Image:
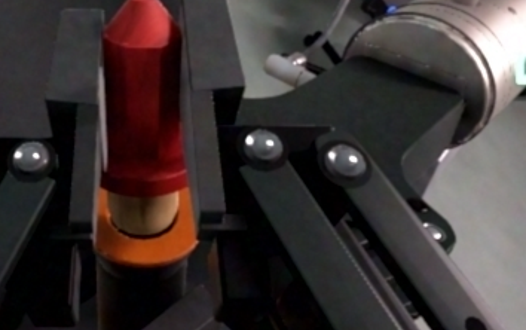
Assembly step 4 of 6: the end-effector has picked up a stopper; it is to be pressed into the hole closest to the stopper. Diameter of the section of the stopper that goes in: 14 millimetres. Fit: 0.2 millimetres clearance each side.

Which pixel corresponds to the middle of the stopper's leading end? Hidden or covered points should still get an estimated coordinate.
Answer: (142, 212)
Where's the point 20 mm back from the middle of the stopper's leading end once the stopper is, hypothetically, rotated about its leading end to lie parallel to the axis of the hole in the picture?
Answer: (143, 129)
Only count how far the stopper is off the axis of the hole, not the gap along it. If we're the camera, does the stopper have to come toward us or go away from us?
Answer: away from us
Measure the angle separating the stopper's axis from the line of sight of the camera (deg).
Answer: 48
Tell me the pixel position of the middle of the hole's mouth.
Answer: (142, 212)
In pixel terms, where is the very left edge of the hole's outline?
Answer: (108, 211)
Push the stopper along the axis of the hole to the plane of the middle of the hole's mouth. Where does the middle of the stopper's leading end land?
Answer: (141, 239)
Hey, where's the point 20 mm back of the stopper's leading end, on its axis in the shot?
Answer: (142, 128)
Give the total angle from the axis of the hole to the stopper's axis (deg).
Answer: 1
